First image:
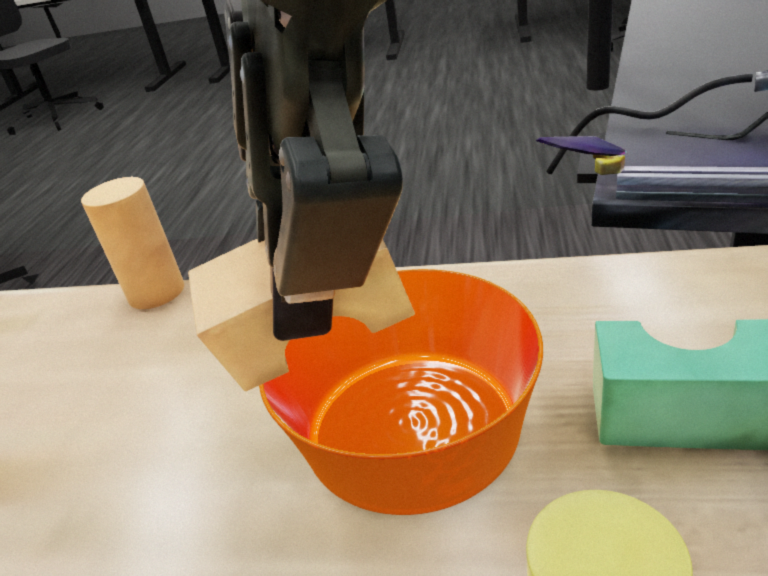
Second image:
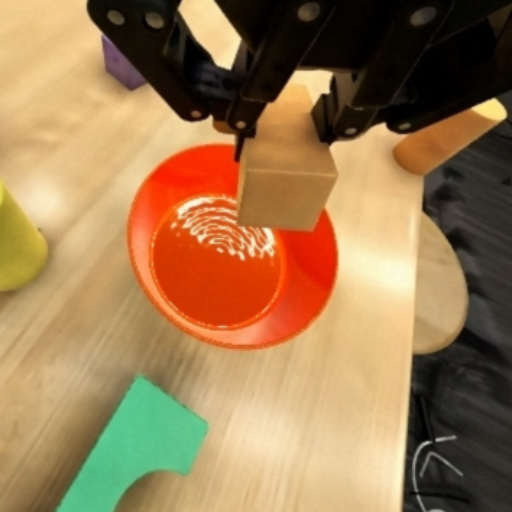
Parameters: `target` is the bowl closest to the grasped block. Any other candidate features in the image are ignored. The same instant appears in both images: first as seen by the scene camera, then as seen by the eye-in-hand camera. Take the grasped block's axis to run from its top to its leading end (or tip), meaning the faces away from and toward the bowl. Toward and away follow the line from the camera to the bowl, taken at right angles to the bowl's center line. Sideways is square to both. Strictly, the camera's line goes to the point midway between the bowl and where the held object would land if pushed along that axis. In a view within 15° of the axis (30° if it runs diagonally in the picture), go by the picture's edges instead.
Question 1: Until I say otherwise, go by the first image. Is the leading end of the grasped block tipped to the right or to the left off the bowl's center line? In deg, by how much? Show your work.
Leading end at x=320, y=322
10 mm back along its center line: x=311, y=307
If it were straight, that would be at x=315, y=303
The difference has a component of 4.4 px to the left
At about 2.43 px/mm, that's 4.4 / 2.43 = 1.8 mm
Its top leans asin(1.8 / 10) = 10° that way, so its leading end points to the right
So: Right, 10 degrees

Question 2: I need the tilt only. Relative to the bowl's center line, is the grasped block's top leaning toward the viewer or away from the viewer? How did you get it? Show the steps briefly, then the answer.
Leading end at x=320, y=322
10 mm back along its center line: x=311, y=307
If it were straight, that would be at x=315, y=303
The difference has a component of 2.4 px toward the viewer
At about 1.36 px/mm, that's 2.4 / 1.36 = 1.8 mm
Its top leans asin(1.8 / 10) = 10° that way, so its leading end points away from the viewer
So: Toward

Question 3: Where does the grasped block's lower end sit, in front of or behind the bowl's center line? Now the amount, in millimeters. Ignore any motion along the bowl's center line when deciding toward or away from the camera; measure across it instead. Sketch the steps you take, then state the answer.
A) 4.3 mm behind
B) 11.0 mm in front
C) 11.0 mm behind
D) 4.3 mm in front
The first image: leading end at x=320, y=322, bowl at x=397, y=347
The second image: leading end at x=268, y=176, bowl at x=237, y=227
Let g be the gap along the axis, d the offset away from the first image's camera, and s the offset to the right in the first image
s ≈ -29.8 mm
In the first image it looks 16.1 mm out along the axis: 0.77 g + 0.63 d + 0.04 s = 16.1
In the second image it looks -1.5 mm across the axis (right is positive): 0.92 d + 0.39 s = -1.5
Solving: g = 13.5 mm, d = 11.0 mm
So: C

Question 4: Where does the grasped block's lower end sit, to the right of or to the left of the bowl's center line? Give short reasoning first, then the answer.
Leading end at x=320, y=322, bowl at x=397, y=347
Gap along the axis ≈ 13.5 mm
Pushed straight in, it lands at x=326, y=346
Its miss has a component of 69.6 px to the left
Scale that way ≈ 2.34 px/mm
Offset = 69.6 / 2.34 = 29.7 mm
So: Left

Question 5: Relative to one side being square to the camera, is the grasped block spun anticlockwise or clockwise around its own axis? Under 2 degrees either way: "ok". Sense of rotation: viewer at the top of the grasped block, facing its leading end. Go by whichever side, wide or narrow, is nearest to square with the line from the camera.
Clockwise

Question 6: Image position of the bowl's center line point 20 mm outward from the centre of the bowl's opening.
x=391, y=309

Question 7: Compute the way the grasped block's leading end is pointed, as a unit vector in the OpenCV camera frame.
[0.29, 0.66, 0.70]

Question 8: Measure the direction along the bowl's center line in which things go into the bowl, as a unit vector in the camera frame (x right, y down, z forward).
[0.15, 0.82, 0.56]

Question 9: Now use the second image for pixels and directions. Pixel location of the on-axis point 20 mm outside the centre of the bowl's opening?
x=248, y=211

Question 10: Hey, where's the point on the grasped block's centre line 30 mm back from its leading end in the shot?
x=278, y=134

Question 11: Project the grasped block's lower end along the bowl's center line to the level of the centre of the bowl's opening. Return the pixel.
x=260, y=188
